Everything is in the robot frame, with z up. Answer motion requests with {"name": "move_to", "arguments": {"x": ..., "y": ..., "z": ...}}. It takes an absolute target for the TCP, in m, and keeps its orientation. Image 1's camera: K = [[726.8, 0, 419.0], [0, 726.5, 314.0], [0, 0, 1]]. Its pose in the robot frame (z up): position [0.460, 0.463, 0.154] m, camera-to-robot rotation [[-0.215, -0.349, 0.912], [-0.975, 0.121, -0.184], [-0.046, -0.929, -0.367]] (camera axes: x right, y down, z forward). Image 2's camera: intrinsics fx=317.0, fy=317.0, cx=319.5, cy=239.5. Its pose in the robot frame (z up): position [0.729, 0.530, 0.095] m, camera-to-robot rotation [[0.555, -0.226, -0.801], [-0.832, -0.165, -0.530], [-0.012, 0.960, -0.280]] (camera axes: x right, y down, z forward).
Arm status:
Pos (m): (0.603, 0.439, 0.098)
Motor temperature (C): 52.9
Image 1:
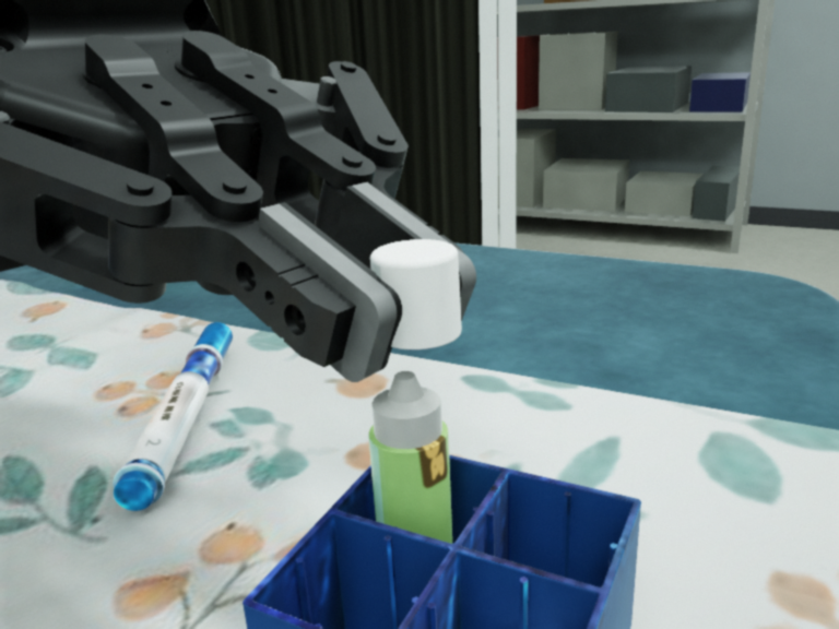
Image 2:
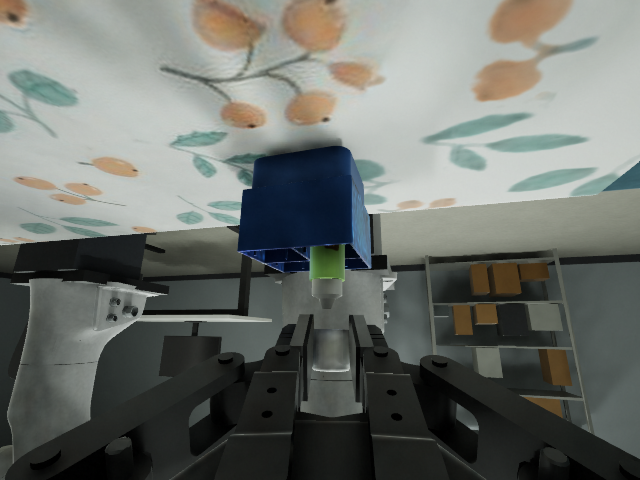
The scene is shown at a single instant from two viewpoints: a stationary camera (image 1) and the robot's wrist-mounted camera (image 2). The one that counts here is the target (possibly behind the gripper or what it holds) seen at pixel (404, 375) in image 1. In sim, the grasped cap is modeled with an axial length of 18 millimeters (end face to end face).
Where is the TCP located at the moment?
(0.603, 0.439, 0.098)
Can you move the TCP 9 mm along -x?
{"name": "move_to", "arguments": {"x": 0.594, "y": 0.439, "z": 0.098}}
